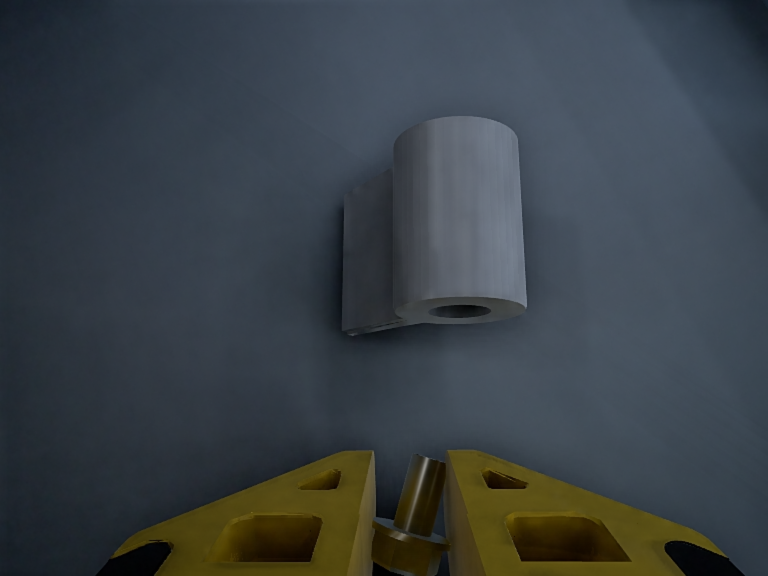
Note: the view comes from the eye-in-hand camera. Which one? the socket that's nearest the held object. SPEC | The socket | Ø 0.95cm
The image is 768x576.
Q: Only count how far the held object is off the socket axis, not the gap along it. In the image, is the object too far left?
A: Yes
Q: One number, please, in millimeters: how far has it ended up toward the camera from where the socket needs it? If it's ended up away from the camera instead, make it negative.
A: -7.5 mm
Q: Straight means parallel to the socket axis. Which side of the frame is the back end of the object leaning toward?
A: Left
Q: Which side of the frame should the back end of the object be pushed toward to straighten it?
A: Right
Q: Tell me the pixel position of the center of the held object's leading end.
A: (430, 458)
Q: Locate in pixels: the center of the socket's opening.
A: (459, 311)
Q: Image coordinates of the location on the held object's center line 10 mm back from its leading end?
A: (413, 523)
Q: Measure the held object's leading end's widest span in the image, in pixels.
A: 39
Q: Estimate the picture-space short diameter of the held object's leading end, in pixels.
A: 1
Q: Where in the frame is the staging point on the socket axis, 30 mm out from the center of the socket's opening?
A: (465, 520)
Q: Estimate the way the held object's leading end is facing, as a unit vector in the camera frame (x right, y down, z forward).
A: [0.28, -0.93, 0.22]
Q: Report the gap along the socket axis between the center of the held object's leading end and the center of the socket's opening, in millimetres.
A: 21.7
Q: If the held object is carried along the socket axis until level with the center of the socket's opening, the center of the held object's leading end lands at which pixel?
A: (428, 321)
